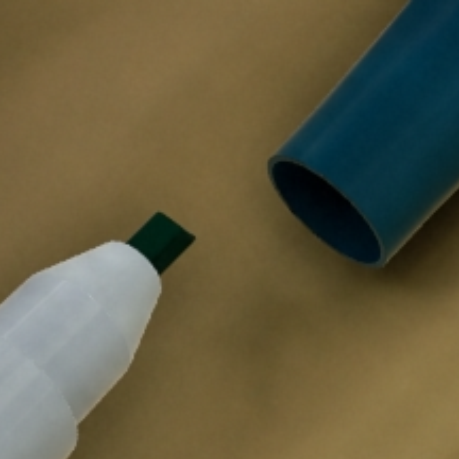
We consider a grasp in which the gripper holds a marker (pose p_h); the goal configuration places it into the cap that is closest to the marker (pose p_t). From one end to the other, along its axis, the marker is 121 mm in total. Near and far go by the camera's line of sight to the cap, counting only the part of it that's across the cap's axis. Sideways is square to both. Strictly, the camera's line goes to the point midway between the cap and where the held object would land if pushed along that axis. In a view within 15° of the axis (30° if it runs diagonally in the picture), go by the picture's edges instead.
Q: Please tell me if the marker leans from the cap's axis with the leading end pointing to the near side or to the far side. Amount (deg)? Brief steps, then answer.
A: If it were straight, the marker would be seen about 72° from end-on
It's seen about 63° from end-on
Its rear end leans 72 - 63 = 9° to the near side, so its leading end points to the far side
Answer: 9° to the far side
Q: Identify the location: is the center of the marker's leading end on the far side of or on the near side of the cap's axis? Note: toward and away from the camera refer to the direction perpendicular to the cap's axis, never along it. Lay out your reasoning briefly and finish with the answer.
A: Leading end at (186, 220), cap at (326, 212)
Gap along the axis ≈ 11.5 mm
Pushed straight in, it lands at (268, 133)
Its miss has a component of 17.6 px to the near side
Scale that way ≈ 3.61 px/mm
Offset = 17.6 / 3.61 = 4.9 mm
Answer: near side
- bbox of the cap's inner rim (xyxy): [272, 161, 379, 262]
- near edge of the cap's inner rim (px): (343, 195)
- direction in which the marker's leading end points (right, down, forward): [0.60, -0.65, 0.47]
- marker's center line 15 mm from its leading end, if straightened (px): (77, 336)
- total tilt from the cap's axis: 9°
